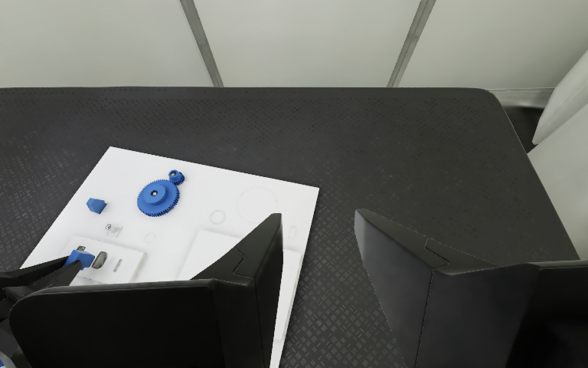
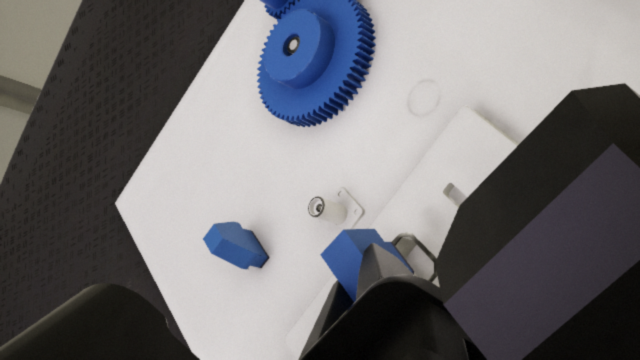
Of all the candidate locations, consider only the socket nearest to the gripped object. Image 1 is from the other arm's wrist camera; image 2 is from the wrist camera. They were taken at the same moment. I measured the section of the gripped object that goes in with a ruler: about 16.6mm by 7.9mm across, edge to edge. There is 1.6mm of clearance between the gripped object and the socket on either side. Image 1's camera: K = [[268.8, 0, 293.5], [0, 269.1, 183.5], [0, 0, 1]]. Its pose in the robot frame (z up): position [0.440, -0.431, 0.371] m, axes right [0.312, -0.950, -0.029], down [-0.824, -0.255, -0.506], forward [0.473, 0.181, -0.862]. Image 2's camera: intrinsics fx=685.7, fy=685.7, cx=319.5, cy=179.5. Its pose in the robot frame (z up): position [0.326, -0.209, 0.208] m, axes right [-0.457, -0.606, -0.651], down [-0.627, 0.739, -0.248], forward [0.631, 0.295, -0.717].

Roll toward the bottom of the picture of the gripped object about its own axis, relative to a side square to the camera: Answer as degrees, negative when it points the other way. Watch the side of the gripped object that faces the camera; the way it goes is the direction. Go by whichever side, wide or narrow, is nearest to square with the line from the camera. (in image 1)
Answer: 17
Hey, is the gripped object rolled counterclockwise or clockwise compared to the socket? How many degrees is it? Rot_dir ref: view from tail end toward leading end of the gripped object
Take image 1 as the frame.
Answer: clockwise, 10 degrees
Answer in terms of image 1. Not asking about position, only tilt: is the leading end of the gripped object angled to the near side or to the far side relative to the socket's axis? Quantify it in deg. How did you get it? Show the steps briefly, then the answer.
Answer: Leading end at [90, 261]
20 mm back along its center line: [76, 259]
If it were straight, that would be at [79, 257]
The difference has a component of 1.3 px to the far side
At about 0.68 px/mm, that's 1.3 / 0.68 = 1.9 mm
Its tail end leans asin(1.9 / 20) = 5° that way, so its leading end points to the near side
Answer: near side, 5 degrees
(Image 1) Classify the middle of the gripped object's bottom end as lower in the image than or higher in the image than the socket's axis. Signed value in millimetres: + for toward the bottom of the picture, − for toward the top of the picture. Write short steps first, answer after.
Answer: Leading end at [90, 261], socket at [100, 260]
Gap along the axis ≈ 15.9 mm
Pushed straight in, it lands at [98, 264]
Its miss has a component of 4.7 px toward the bottom of the picture
Scale that way ≈ 0.85 px/mm
Offset = 4.7 / 0.85 = 5.5 mm
Answer: 5.5
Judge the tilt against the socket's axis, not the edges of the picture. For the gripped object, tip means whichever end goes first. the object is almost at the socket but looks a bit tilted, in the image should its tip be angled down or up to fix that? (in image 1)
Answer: its tip should be angled down.
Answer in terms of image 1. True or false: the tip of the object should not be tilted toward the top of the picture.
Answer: True
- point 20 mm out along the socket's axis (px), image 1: [90, 256]
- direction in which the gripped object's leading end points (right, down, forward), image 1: [0.19, 0.35, 0.92]
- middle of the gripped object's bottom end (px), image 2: [395, 263]
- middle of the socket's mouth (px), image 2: [411, 261]
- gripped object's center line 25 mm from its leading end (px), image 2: [352, 268]
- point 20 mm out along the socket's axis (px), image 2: [377, 251]
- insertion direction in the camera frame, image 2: [0.65, 0.25, 0.72]
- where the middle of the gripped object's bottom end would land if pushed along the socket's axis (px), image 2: [421, 271]
